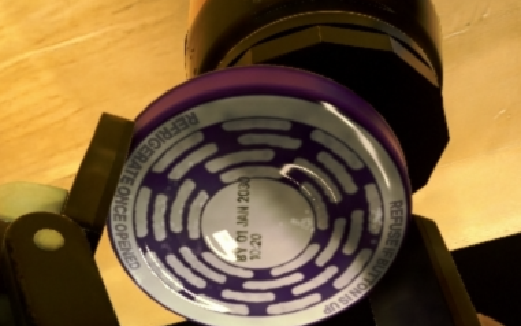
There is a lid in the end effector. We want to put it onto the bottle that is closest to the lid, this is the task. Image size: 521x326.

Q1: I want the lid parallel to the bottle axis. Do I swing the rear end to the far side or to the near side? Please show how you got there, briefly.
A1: Leading end at x=256, y=203
10 mm back along its center line: x=257, y=230
If it were straight, that would be at x=257, y=237
The difference has a component of 5.7 px to the near side
At about 3.11 px/mm, that's 5.7 / 3.11 = 1.8 mm
Its rear end leans asin(1.8 / 10) = 10° that way, so its leading end points to the far side
Answer: Far side
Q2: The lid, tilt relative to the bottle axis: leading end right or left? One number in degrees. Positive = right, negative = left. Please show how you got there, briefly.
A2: Leading end at x=256, y=203
10 mm back along its center line: x=257, y=230
If it were straight, that would be at x=257, y=237
The difference has a component of 1.0 px right
At about 4.71 px/mm, that's 1.0 / 4.71 = 0.2 mm
Its rear end leans asin(0.2 / 10) = 1° that way, so its leading end points left
Answer: -1
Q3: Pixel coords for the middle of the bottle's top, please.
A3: x=323, y=149
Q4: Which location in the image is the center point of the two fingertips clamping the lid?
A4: x=257, y=184
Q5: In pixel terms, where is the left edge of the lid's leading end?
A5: x=111, y=217
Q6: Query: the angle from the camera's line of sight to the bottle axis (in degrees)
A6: 42°
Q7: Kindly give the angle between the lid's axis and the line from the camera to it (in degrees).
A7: 36°
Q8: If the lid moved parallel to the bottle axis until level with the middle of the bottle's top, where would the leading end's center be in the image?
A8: x=255, y=152
